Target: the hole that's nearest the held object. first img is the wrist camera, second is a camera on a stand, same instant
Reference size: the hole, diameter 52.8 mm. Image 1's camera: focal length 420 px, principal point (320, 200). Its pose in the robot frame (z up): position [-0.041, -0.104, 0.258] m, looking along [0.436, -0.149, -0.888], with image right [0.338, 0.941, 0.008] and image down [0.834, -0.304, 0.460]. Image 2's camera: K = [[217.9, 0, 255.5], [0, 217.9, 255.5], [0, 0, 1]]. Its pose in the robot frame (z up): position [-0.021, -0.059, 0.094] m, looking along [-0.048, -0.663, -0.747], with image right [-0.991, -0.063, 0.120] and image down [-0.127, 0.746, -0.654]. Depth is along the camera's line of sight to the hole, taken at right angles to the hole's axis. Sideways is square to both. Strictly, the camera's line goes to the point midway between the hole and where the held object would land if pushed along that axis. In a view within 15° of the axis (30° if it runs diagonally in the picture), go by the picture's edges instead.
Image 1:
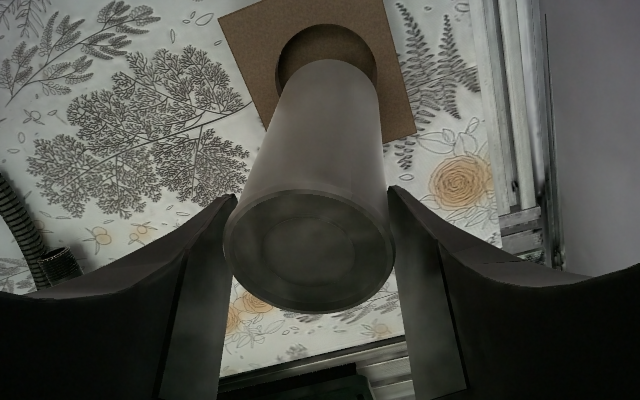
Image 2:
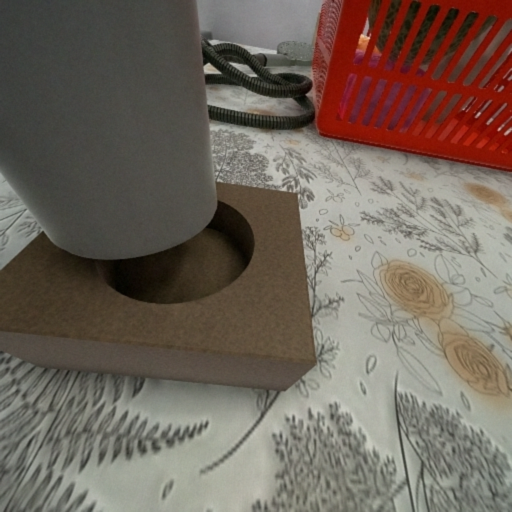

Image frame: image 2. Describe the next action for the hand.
Tilt the held object's tail end 9° towards the camera, pivoting on its leading end. Shift the held object 10 mm right and 8 mm towards the camera. Then guide it straight in.
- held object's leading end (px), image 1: (329, 107)
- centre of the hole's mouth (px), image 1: (326, 78)
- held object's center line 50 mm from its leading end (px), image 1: (322, 154)
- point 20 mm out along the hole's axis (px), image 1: (327, 87)
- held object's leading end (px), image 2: (143, 211)
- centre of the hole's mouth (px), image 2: (180, 237)
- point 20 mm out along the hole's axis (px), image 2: (171, 187)
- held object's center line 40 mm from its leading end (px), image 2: (84, 48)
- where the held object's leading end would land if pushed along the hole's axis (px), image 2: (148, 227)
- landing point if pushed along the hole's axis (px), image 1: (329, 103)

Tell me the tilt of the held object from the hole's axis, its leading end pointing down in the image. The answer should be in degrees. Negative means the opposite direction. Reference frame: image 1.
-8

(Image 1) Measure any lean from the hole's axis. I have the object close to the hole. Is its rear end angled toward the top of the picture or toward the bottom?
Bottom
